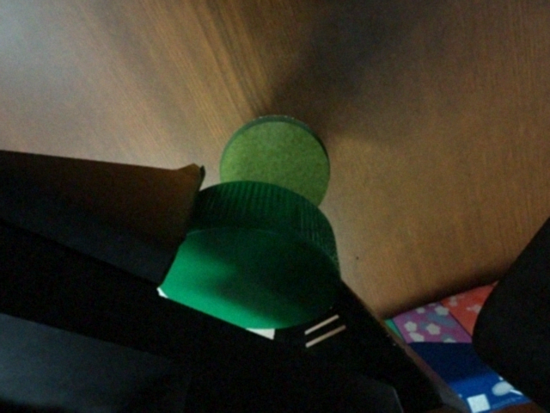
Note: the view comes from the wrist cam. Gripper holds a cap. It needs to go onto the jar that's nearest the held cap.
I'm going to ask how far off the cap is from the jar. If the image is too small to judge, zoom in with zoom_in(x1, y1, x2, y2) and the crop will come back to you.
zoom_in(150, 50, 470, 370)
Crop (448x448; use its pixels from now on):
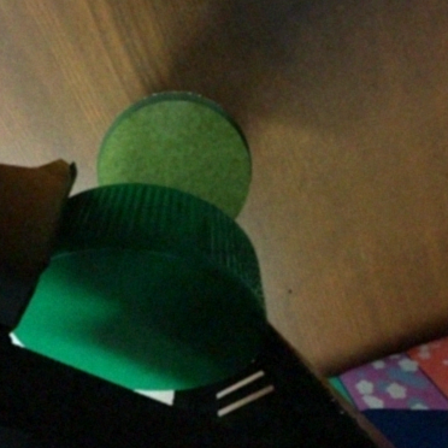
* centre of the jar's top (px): [175, 181]
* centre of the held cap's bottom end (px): [145, 275]
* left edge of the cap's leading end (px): [34, 265]
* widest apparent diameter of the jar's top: 153 px
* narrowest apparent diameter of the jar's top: 149 px
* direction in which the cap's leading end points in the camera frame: [0.05, -0.64, 0.77]
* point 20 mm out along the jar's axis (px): [176, 195]
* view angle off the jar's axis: 13 deg
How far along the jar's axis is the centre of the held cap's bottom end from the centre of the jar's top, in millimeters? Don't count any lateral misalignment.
Hard to tell when looking along the axis: probably 31 to 44 mm. A side view would settle it.
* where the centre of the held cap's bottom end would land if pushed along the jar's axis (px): [152, 228]
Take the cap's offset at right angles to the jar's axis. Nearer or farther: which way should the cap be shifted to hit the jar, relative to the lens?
Nearer
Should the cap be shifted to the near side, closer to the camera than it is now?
Yes
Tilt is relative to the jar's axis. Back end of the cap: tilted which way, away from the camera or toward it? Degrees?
Away from the camera, 20°
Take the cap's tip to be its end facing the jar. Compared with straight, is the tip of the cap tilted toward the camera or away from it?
The tip is tilted 20° toward the camera.
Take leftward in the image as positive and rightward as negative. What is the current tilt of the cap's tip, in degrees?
-2°
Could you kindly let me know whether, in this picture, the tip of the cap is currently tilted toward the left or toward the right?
The tip is tilted toward the right.
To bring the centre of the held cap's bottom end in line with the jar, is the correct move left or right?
right
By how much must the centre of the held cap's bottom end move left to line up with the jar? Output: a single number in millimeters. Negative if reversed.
-8.1
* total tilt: 20 deg
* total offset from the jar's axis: 21.9 mm
